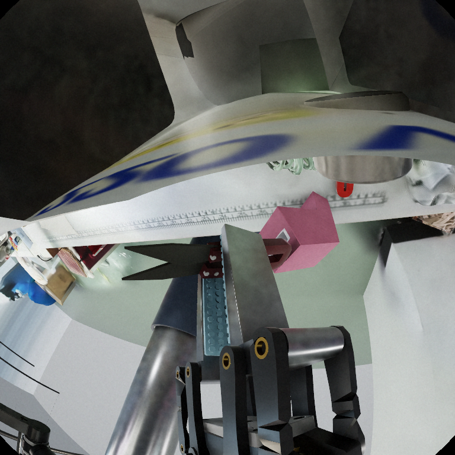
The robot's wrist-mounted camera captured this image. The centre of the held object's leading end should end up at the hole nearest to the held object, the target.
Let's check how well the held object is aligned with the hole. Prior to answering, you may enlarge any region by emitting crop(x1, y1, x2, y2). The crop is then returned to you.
crop(190, 160, 380, 350)
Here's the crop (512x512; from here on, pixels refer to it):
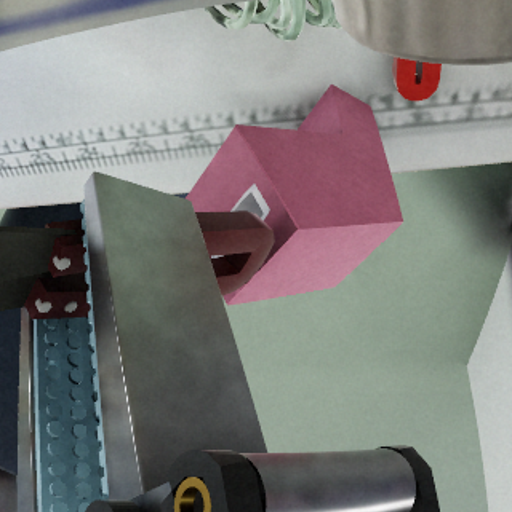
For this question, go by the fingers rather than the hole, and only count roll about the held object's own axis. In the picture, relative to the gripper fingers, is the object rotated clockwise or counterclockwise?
It's rotated counterclockwise.
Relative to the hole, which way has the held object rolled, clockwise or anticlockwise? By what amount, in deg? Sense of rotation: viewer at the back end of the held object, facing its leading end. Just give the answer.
anticlockwise, 13 deg
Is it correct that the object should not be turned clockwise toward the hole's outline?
No
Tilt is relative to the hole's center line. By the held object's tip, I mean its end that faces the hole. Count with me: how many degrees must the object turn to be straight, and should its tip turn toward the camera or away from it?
8 degrees, toward the camera.
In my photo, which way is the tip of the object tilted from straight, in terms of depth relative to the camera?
Away from the camera
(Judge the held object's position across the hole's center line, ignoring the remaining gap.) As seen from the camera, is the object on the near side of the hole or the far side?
near
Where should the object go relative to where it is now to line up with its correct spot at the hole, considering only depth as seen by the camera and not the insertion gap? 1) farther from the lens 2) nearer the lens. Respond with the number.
1
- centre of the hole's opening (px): (235, 229)
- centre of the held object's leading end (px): (256, 252)
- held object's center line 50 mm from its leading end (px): (112, 266)
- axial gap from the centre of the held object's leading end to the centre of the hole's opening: 4.0 mm
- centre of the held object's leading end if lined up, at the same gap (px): (225, 229)
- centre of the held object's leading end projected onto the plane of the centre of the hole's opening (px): (266, 251)
